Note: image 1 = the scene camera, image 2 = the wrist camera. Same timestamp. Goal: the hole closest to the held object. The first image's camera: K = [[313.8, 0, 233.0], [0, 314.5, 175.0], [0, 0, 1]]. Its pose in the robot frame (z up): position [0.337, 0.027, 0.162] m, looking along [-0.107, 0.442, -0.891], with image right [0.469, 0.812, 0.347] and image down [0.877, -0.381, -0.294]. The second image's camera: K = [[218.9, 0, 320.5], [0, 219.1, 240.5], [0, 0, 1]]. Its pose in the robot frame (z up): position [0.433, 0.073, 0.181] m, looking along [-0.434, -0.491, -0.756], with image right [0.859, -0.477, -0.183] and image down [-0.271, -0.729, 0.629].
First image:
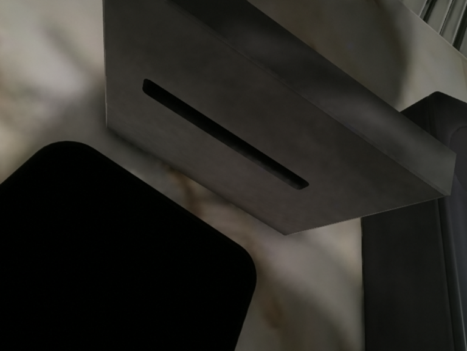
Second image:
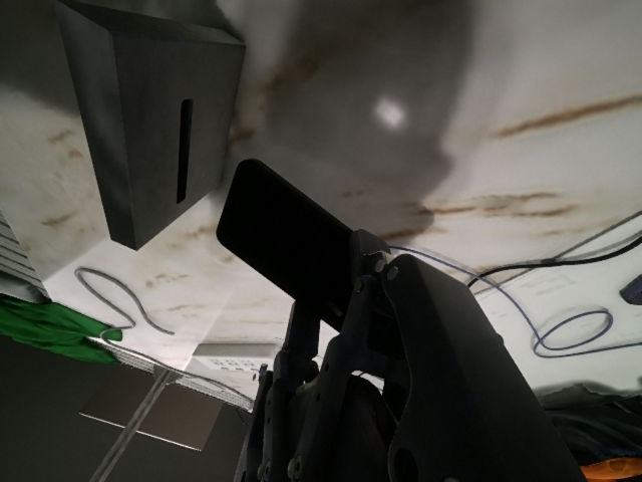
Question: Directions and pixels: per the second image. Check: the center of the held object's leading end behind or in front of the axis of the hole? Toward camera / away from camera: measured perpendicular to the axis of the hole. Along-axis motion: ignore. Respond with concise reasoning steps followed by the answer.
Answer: The second image: leading end at (228, 200), hole at (183, 159)
The first image: leading end at (167, 203), hole at (227, 138)
Let g be the gap along the axis, d the offset away from the second image's camera, and s the offset downward in the second image
s ≈ 10.0 mm
In the second image it looks 31.3 mm out along the axis: 0.9 g + 0.44 d - 0.01 s = 31.3
In the first image it looks -6.3 mm across the axis (right is positive): -0.71 d - 0.71 s = -6.3
Solving: g = 35.4 mm, d = -1.1 mm
So: In front

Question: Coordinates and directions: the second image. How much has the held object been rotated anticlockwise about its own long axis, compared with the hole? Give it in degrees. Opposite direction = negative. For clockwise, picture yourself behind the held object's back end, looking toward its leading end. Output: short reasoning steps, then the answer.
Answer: Across its leading end, its midline runs from (217, 232) to (242, 158)
Matched to the hole, that would run from (219, 231) to (240, 159)
So it's rolled about 4° clockwise
So: -4

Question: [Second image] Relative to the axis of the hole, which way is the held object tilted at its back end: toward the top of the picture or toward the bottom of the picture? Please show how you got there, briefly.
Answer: Leading end at (228, 200)
50 mm back along its center line: (289, 245)
If it were straight, that would be at (296, 235)
The difference has a component of 11.9 px toward the bottom of the picture
At about 1.46 px/mm, that's 11.9 / 1.46 = 8.2 mm
Its back end leans asin(8.2 / 50) = 9° that way, so its leading end points toward the top of the picture
So: Down

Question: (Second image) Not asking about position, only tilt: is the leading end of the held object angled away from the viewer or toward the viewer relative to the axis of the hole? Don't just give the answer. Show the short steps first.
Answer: If it were straight, the held object would be seen about 75° from end-on
It's seen about 67° from end-on
Its back end leans 75 - 67 = 8° toward the viewer, so its leading end points away from the viewer
So: Away

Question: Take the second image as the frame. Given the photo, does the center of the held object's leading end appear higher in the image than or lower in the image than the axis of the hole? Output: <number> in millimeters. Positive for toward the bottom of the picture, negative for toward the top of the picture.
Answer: +10.0

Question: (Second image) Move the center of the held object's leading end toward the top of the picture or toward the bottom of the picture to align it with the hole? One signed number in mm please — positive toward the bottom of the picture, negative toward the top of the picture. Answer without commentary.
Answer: -10.0
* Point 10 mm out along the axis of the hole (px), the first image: (216, 158)
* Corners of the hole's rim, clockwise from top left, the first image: (144, 76), (311, 184), (298, 190), (141, 91)
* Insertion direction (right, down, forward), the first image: [0.42, -0.80, 0.43]
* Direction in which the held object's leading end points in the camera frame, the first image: [0.35, -0.70, 0.62]
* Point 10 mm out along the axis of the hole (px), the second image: (198, 167)
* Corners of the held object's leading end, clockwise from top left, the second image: (237, 160), (247, 157), (222, 229), (213, 234)
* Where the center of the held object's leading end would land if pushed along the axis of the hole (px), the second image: (175, 172)
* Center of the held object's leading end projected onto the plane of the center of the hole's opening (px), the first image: (217, 119)
